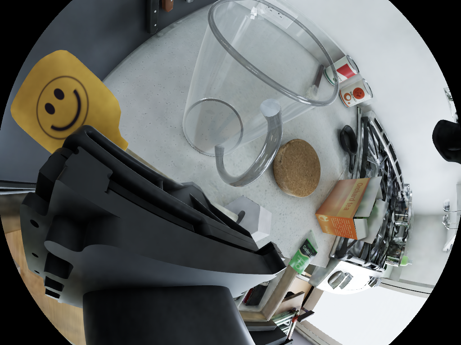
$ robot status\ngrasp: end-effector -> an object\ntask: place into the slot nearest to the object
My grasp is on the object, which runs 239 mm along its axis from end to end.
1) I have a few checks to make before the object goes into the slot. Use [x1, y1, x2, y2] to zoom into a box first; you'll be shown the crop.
[190, 180, 290, 280]
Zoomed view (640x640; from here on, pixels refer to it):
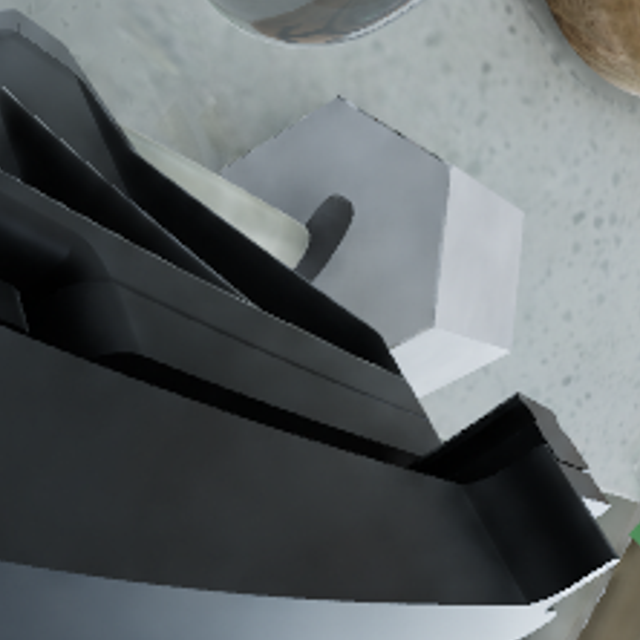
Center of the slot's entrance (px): (317, 242)
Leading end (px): (284, 266)
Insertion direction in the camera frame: [0.55, 0.43, 0.71]
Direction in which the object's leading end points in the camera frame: [0.50, 0.49, 0.71]
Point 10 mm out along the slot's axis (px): (291, 231)
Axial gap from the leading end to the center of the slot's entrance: 10 mm
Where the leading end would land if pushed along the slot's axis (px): (310, 276)
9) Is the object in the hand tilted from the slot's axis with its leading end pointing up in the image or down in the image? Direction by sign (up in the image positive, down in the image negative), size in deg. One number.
-4
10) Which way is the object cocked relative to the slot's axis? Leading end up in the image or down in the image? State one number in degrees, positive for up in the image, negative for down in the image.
-4
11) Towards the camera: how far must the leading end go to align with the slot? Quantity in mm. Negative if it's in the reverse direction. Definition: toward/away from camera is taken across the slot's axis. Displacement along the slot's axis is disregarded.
-1
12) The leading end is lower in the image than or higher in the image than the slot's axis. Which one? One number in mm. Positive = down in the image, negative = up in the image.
7
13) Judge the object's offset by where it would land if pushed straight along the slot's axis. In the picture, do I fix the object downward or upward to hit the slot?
Fix it upward in the picture.
